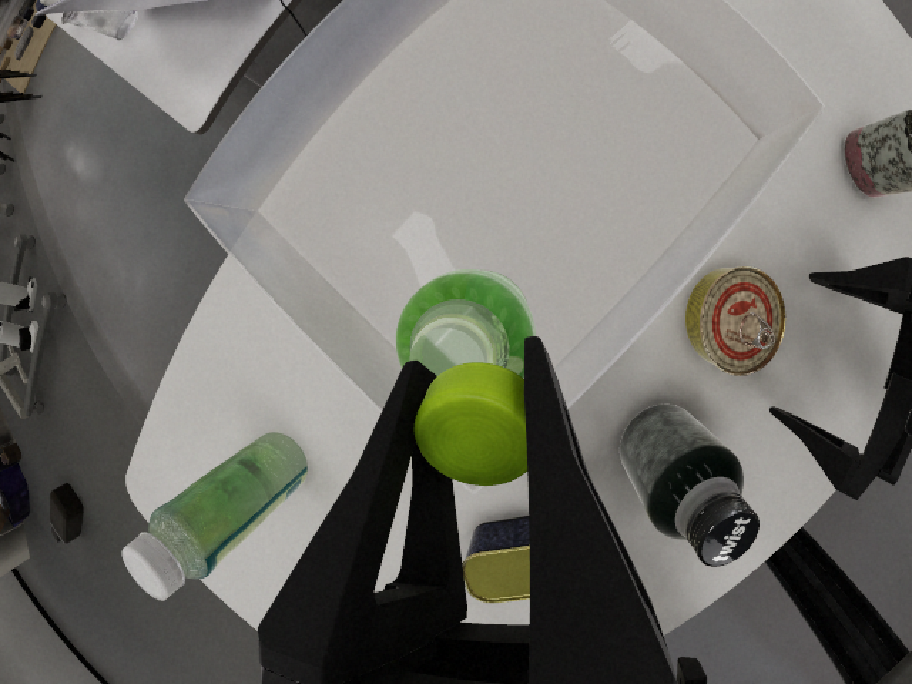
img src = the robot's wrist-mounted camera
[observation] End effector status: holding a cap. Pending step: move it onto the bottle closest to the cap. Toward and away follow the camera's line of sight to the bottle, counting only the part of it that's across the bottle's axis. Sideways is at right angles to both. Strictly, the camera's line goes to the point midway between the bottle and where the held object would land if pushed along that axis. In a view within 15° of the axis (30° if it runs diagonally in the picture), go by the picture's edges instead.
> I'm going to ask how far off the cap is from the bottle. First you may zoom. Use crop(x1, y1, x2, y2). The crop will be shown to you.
crop(380, 300, 620, 540)
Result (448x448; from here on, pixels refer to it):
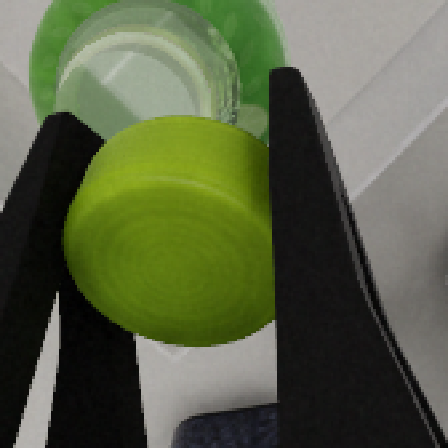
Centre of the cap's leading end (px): (192, 212)
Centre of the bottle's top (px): (123, 123)
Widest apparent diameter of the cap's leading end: 225 px
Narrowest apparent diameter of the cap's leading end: 174 px
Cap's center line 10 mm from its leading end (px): (177, 261)
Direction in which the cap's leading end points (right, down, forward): [0.24, -0.46, 0.86]
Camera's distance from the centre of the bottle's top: 12.9 cm
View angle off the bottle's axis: 16.7°
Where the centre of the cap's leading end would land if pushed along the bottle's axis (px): (207, 149)
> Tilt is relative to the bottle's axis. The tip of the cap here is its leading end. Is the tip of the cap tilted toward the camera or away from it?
toward
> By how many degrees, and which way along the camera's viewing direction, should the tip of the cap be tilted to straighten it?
18.5° away from the camera
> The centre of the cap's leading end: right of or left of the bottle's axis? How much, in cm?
Right, 1.53 cm
